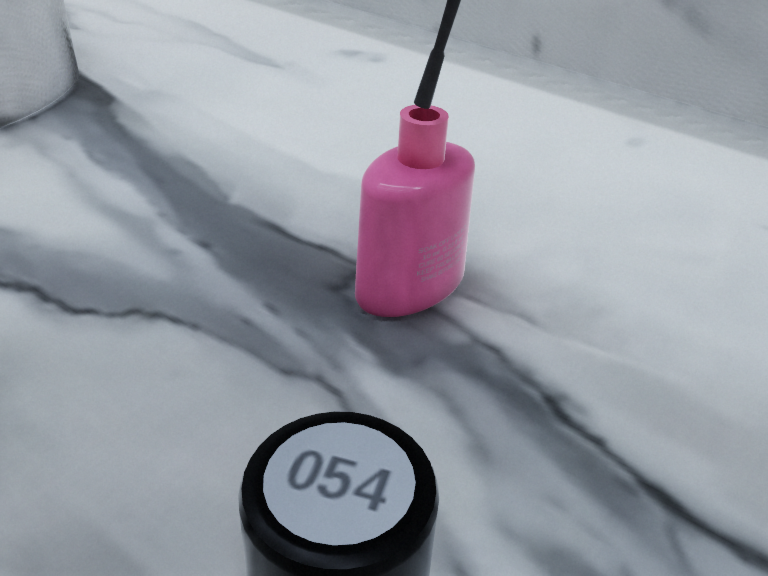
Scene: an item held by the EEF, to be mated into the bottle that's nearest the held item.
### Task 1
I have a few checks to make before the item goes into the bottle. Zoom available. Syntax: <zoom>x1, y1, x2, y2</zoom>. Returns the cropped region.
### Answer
<zoom>340, 0, 540, 200</zoom>
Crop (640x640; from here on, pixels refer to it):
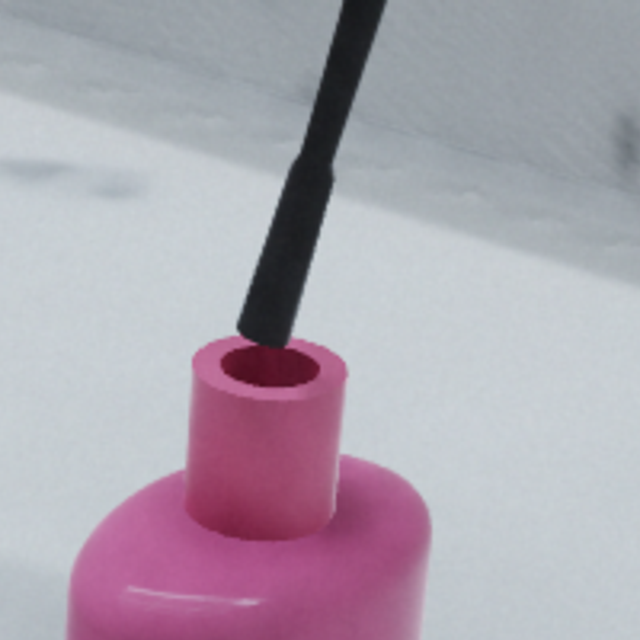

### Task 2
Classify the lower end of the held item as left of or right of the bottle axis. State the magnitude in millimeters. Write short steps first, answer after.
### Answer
Bottom at (262, 334), bottle at (269, 366)
Gap along the axis ≈ 3.0 mm
Pushed straight in, it lands at (259, 373)
Its miss has a component of 9.6 px left
Scale that way ≈ 14.13 px/mm
Offset = 9.6 / 14.13 = 0.7 mm
So: Left, 0.7 mm

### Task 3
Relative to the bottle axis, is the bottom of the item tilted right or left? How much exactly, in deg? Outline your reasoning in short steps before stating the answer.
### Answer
Bottom at (262, 334)
20 mm back along its center line: (348, 55)
If it were straight, that would be at (285, 44)
The difference has a component of 63.7 px right
At about 15.42 px/mm, that's 63.7 / 15.42 = 4.1 mm
Its top leans asin(4.1 / 20) = 12° that way, so its bottom points left
So: Left, 12 deg

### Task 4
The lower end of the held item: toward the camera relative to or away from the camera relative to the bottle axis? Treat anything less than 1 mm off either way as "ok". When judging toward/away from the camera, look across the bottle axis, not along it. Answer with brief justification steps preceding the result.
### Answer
Bottom at (262, 334), bottle at (269, 366)
Gap along the axis ≈ 3.0 mm
Pushed straight in, it lands at (259, 373)
Its miss has a component of 8.1 px toward the camera
Scale that way ≈ 5.96 px/mm
Offset = 8.1 / 5.96 = 1.4 mm
So: Toward

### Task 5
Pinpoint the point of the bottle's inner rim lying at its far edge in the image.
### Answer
(271, 345)

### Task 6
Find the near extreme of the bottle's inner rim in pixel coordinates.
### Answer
(268, 388)

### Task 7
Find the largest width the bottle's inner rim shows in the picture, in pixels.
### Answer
100 px

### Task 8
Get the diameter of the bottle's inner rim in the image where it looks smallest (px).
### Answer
42 px

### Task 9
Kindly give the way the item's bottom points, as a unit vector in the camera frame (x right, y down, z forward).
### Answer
[-0.25, 0.76, 0.60]

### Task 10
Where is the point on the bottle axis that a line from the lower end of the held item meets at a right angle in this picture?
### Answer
(273, 326)
